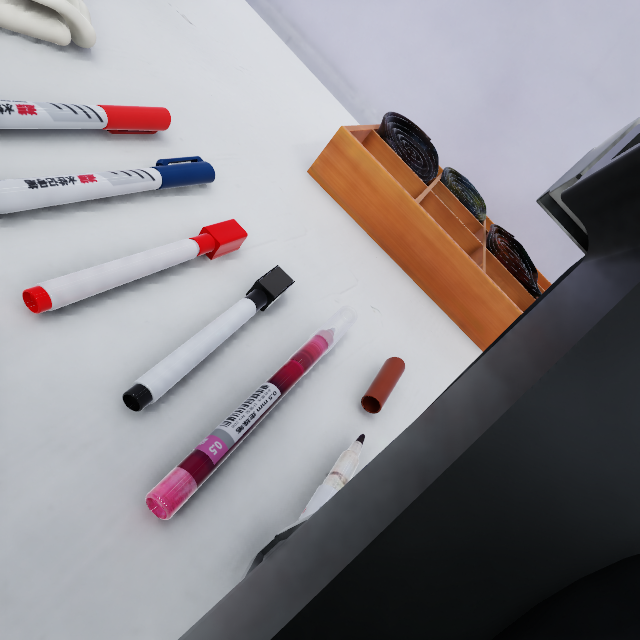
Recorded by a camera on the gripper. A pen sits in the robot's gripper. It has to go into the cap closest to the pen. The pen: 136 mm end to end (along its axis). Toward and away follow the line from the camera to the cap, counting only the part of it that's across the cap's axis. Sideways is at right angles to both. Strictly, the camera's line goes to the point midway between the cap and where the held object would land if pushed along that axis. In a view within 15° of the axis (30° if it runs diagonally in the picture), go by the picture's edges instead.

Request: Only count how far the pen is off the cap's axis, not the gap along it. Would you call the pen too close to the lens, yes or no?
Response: No
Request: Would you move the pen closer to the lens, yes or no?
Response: Yes
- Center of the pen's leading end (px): (363, 434)
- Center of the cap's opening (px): (371, 404)
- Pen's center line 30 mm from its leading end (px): (336, 482)
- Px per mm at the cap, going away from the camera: 1.5
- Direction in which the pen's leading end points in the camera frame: [0.45, -0.38, 0.81]
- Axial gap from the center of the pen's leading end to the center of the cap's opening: 1.93 cm
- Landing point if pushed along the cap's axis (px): (377, 410)
